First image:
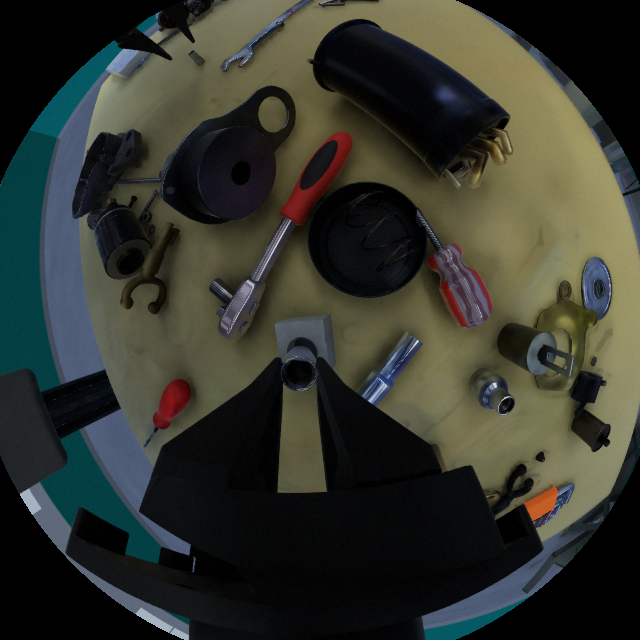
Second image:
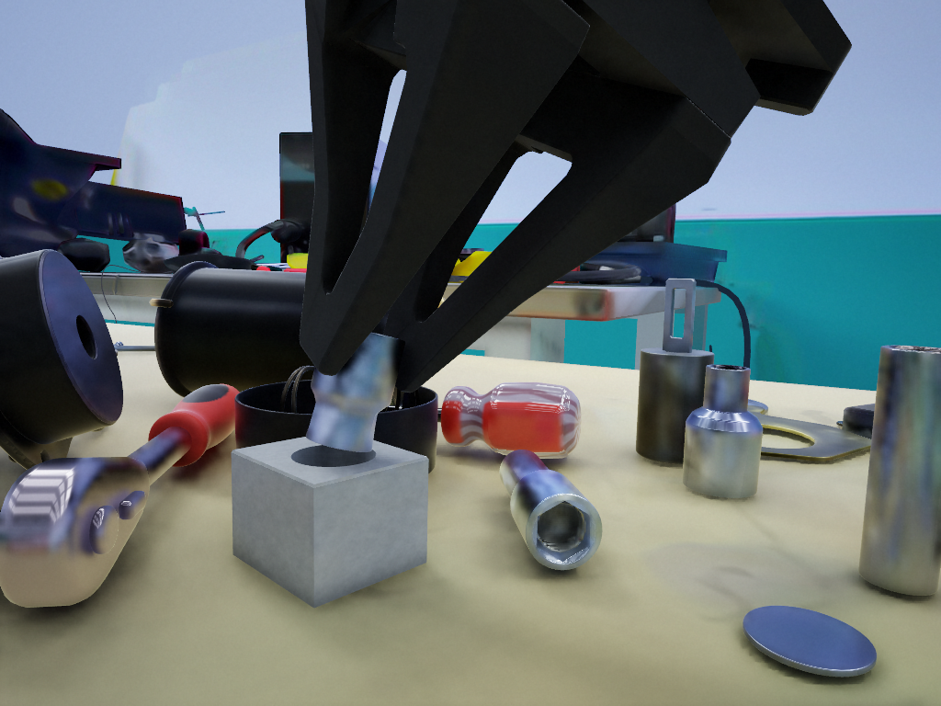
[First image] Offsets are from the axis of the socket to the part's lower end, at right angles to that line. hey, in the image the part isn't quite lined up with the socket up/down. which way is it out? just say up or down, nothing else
down

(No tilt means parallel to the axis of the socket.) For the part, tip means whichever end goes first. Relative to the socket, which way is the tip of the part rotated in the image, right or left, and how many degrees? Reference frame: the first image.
Left, 15 degrees

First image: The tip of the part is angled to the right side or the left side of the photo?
It is angled to the left side.

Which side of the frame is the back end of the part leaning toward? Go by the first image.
Right
